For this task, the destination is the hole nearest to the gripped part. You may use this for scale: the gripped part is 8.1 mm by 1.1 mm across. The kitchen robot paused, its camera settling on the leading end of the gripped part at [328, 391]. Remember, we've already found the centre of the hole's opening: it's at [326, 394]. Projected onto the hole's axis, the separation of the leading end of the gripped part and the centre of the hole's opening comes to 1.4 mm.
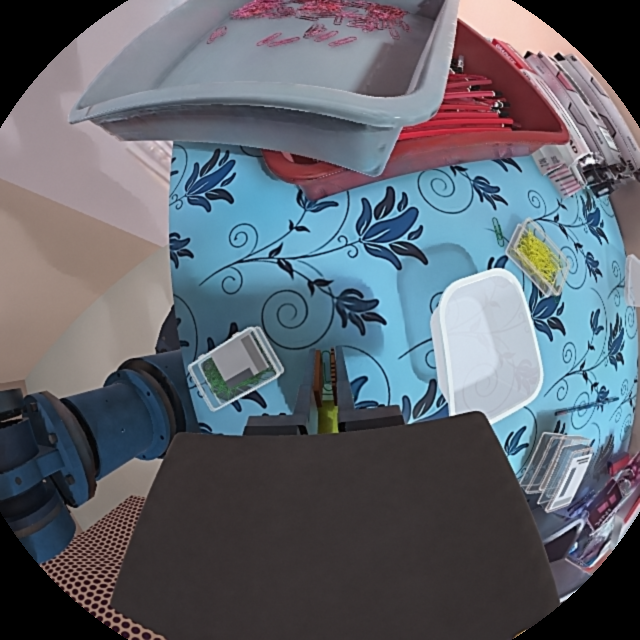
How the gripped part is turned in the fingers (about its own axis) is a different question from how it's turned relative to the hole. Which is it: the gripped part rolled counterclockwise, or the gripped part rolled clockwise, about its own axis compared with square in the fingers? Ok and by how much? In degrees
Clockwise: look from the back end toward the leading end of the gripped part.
Hard to tell from this view: somewhere between 33° clockwise and 7° counterclockwise. A closer look or another angle would help.

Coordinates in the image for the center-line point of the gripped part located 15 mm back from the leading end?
[327, 370]

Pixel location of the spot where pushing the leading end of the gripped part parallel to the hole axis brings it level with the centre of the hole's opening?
[328, 393]

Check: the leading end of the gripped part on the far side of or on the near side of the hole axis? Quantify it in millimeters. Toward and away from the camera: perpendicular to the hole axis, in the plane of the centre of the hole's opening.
Can't tell exactly from this view: probably between 1.0 mm to the near side and 10.0 mm to the far side. I'd look again from closer, or from another side.

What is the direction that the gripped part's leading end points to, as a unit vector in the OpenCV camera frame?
[0.06, 0.99, 0.13]

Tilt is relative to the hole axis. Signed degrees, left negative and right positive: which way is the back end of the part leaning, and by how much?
-3°

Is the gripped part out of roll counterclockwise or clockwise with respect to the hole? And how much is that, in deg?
Can't tell exactly from this view: probably between 16° clockwise and 24° counterclockwise. I'd look again from closer, or from another side.

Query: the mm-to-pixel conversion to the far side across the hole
0.4

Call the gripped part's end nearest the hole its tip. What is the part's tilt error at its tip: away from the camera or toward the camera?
The tip is off by 8° away from the camera.

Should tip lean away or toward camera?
toward
